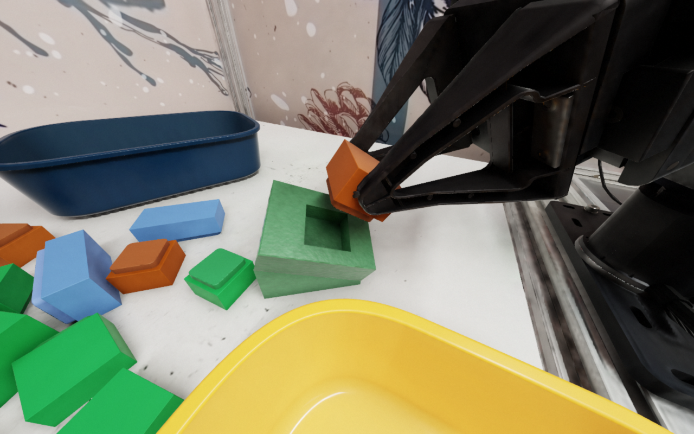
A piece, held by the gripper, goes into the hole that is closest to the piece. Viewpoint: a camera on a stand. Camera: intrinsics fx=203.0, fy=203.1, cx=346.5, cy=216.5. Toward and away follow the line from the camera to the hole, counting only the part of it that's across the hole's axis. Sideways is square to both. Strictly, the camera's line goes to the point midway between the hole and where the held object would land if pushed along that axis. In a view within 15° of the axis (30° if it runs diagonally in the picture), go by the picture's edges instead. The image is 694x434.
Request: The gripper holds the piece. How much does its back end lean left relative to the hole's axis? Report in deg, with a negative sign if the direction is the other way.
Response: -4
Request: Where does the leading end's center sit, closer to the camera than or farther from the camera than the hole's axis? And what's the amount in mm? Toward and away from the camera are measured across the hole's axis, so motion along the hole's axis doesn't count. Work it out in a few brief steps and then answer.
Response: Leading end at [347, 200], hole at [328, 227]
Gap along the axis ≈ 38.5 mm
Pushed straight in, it lands at [324, 234]
Its miss has a component of 8.3 px closer to the camera
Scale that way ≈ 1.11 px/mm
Offset = 8.3 / 1.11 = 7.5 mm
=> Closer, 7.5 mm
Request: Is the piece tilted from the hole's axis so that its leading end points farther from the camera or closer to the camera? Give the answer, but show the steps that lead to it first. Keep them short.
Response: Leading end at [347, 200]
20 mm back along its center line: [370, 173]
If it were straight, that would be at [365, 175]
The difference has a component of 6.3 px farther from the camera
At about 1.07 px/mm, that's 6.3 / 1.07 = 5.9 mm
Its back end leans asin(5.9 / 20) = 17° that way, so its leading end points closer to the camera
=> Closer
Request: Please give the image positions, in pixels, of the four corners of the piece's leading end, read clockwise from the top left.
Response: [325, 178], [360, 195], [371, 224], [331, 206]
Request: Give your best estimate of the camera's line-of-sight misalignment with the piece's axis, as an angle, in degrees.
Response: 66 deg
